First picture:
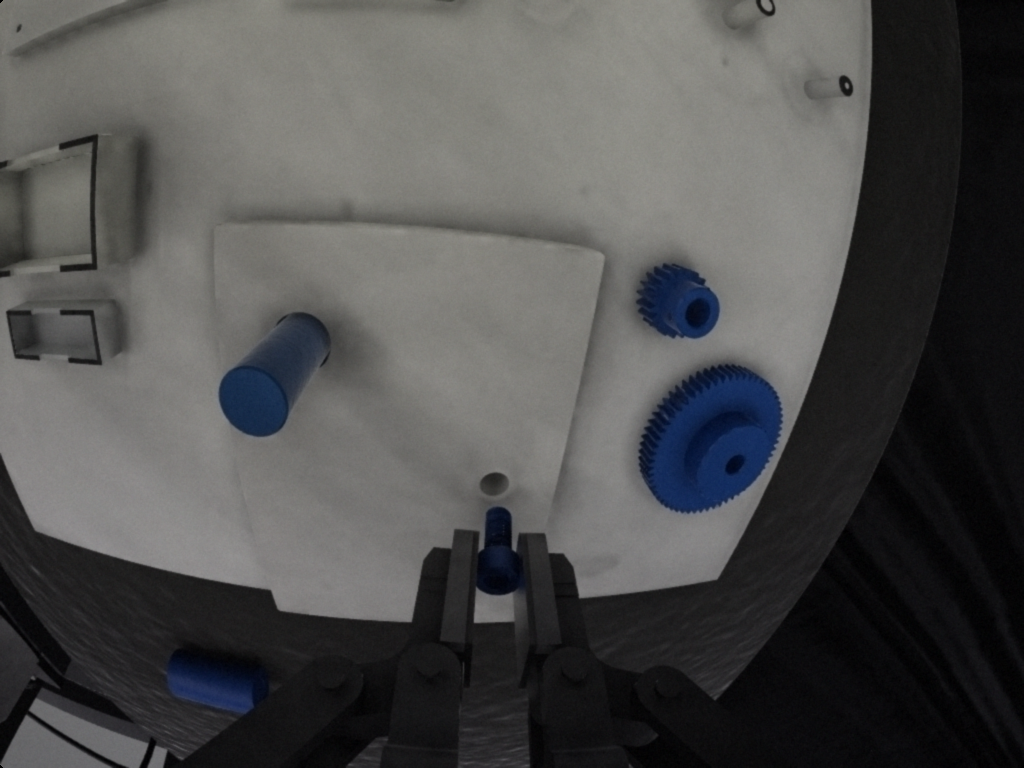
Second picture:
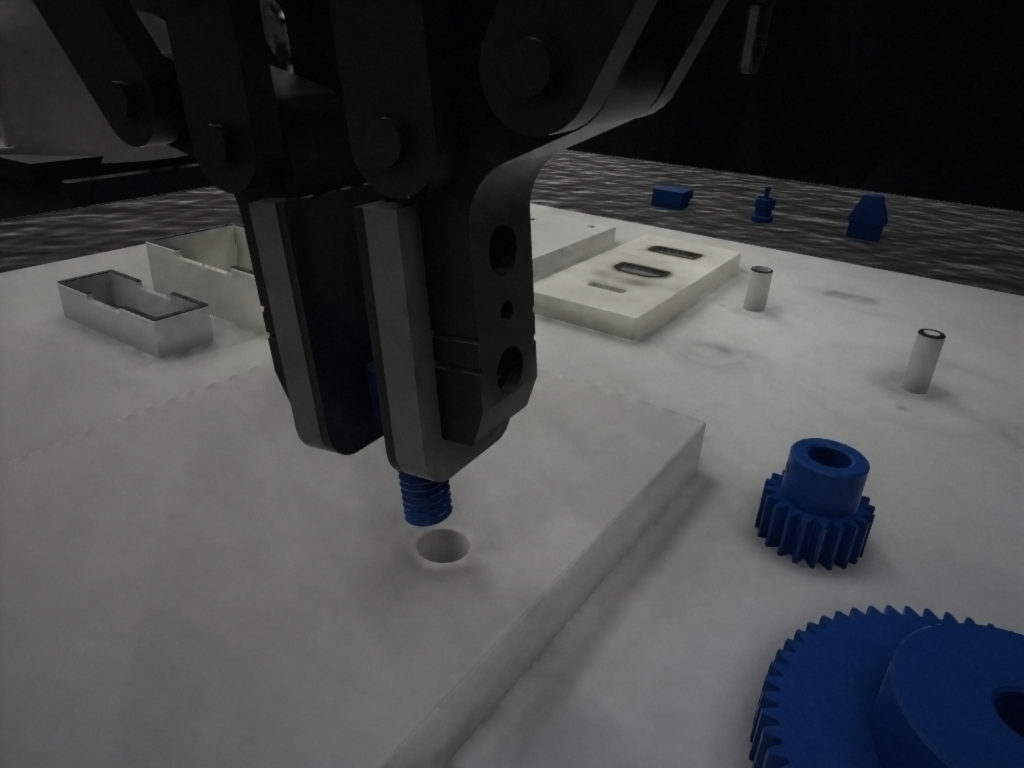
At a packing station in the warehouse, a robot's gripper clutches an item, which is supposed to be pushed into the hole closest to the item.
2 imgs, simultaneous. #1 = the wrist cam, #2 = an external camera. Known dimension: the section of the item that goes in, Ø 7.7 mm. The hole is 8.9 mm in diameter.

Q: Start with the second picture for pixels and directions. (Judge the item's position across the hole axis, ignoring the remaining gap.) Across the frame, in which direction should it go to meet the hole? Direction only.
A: right
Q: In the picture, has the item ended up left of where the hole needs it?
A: Yes
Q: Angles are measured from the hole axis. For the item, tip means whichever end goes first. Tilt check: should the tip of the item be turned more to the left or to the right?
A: left
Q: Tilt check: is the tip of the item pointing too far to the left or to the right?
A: right
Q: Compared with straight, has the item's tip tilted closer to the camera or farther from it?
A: Closer to the camera.
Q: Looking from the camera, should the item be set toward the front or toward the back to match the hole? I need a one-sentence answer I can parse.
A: It should be set toward the back.
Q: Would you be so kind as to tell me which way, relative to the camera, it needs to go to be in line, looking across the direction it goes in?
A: Away from the camera
